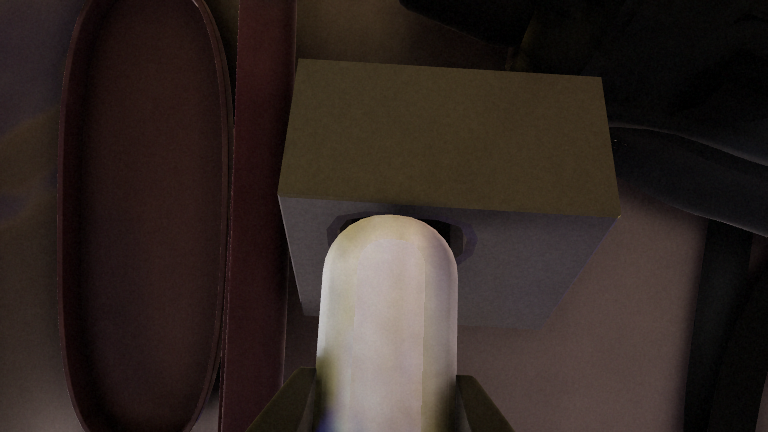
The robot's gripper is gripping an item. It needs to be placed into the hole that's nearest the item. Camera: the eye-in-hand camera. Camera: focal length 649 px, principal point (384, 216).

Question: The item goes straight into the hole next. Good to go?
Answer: Not yet. Tilt the item's tail end 13° closer to the camera, pivoting on its leading end. Move the item 2 mm right and 15 mm farther from the camera. Then guide it straight in.
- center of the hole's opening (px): (401, 242)
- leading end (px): (392, 219)
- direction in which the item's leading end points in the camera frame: [0.05, -0.96, 0.29]
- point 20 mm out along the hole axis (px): (397, 338)
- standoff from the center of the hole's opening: 3 mm
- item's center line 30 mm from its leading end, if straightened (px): (383, 387)
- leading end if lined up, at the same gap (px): (400, 256)
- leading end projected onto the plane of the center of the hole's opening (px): (393, 204)
